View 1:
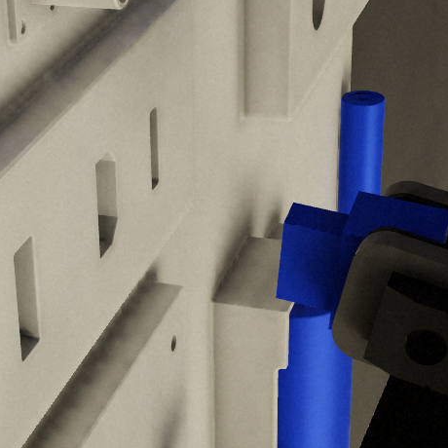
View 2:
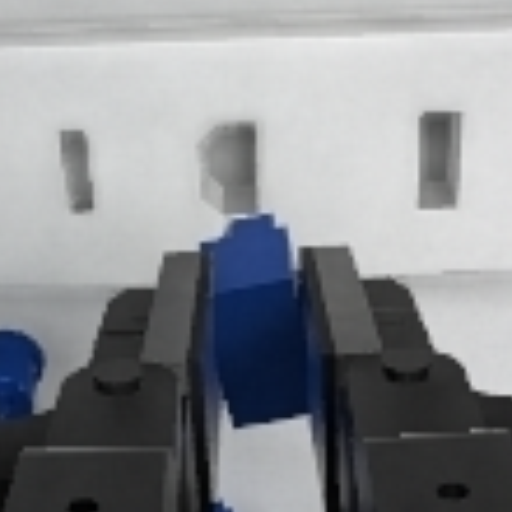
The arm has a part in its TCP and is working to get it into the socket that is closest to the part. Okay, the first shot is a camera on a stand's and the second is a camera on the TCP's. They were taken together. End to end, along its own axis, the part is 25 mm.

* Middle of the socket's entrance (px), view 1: [108, 200]
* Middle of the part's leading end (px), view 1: [286, 247]
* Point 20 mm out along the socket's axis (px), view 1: [214, 213]
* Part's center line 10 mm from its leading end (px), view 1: [343, 260]
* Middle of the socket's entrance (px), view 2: [227, 171]
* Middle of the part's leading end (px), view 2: [257, 266]
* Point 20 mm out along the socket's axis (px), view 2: [227, 232]
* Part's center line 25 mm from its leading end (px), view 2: [261, 355]
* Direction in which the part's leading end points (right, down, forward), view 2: [-0.07, -0.30, 0.95]
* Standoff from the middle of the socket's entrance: 34.0 mm
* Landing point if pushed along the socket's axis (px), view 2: [253, 157]
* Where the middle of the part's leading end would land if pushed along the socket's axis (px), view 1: [99, 224]
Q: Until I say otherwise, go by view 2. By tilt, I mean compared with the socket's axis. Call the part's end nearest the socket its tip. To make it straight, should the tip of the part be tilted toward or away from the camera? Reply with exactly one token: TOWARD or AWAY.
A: TOWARD
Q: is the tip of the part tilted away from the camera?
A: yes
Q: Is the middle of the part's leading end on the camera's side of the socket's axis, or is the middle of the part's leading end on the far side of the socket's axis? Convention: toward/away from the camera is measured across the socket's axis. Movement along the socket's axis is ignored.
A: Camera's side
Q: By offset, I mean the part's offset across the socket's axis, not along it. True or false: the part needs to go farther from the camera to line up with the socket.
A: True
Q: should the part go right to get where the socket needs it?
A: no
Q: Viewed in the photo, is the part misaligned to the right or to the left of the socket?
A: Right
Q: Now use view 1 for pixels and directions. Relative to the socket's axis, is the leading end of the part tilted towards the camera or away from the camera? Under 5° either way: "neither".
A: neither
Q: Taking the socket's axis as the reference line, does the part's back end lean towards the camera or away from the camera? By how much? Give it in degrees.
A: Away, 3°
